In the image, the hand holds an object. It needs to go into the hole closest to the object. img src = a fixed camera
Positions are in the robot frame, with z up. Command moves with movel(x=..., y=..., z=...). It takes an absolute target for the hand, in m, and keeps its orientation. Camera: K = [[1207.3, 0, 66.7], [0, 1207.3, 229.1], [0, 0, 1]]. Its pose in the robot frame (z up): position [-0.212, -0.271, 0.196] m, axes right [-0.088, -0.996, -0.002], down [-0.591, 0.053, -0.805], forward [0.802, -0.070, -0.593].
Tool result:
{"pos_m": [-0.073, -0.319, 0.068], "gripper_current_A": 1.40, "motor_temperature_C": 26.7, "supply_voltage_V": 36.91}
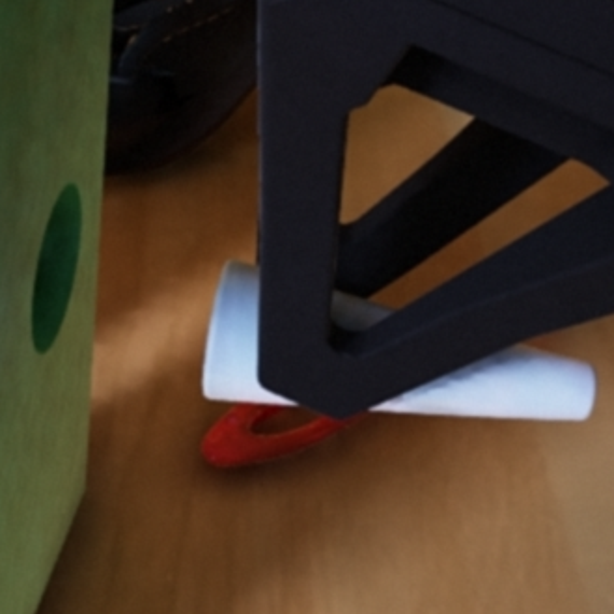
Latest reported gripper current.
1.40 A
